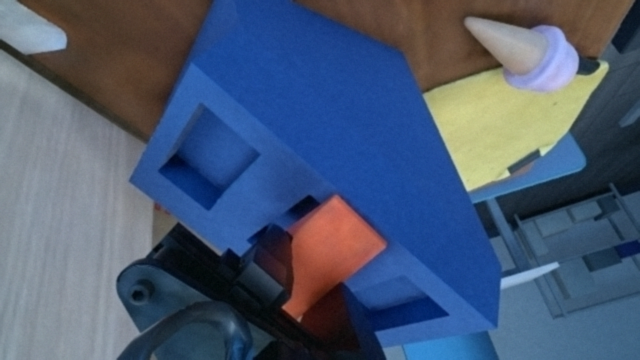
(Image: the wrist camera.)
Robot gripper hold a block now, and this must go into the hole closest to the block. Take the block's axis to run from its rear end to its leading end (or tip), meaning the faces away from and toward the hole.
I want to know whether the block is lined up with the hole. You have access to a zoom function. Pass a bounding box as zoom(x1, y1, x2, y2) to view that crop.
zoom(180, 10, 530, 360)
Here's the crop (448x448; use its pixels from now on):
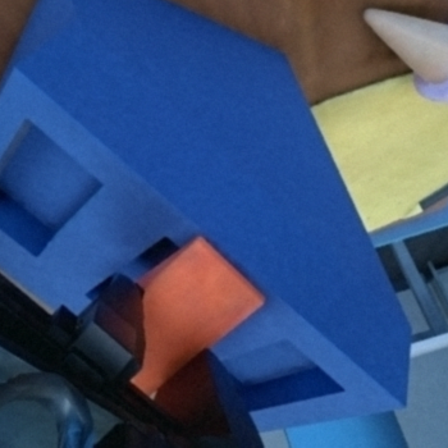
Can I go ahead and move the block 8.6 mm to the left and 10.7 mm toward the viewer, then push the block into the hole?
No. That move goes the wrong way. Tilt the block's rear end 5 deg away from the viewer, pivoting on its leading end. Shift the block 8.6 mm to the left and 10.7 mm away from the viewer. Then guide it straight in.
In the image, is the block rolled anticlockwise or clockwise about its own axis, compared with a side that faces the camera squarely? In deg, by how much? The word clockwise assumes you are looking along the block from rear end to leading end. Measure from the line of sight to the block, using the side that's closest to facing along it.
clockwise, 21 deg
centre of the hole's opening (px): (152, 295)
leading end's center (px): (177, 300)
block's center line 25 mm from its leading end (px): (148, 358)
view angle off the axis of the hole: 57 deg
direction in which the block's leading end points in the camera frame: [0.35, -0.58, 0.73]
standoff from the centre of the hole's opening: 4.1 mm
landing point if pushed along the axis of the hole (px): (182, 291)
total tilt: 5 deg
